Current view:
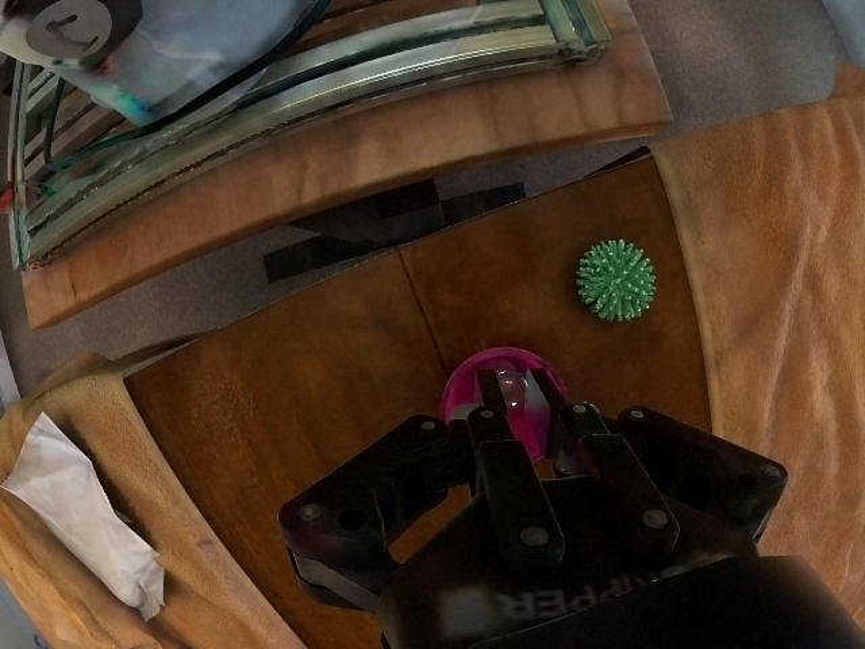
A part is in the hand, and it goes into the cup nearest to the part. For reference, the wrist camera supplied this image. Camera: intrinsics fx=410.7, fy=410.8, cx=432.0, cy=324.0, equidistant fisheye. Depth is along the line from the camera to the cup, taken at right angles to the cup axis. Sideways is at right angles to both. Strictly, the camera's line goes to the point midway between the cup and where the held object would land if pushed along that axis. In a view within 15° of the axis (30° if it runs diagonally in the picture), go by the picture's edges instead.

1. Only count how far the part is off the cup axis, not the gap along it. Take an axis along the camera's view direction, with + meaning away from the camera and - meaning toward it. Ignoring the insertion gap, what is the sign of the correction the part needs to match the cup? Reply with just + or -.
+
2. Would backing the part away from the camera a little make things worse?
No
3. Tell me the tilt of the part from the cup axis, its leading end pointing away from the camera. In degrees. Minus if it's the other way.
-12
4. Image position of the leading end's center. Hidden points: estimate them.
(507, 386)
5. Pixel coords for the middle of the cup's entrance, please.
(505, 414)
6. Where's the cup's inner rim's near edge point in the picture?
(482, 360)
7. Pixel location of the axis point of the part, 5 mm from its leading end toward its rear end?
(509, 392)
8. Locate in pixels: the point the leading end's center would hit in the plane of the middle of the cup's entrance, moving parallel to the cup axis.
(505, 381)
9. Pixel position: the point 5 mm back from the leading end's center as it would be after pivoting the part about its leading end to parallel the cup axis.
(509, 390)
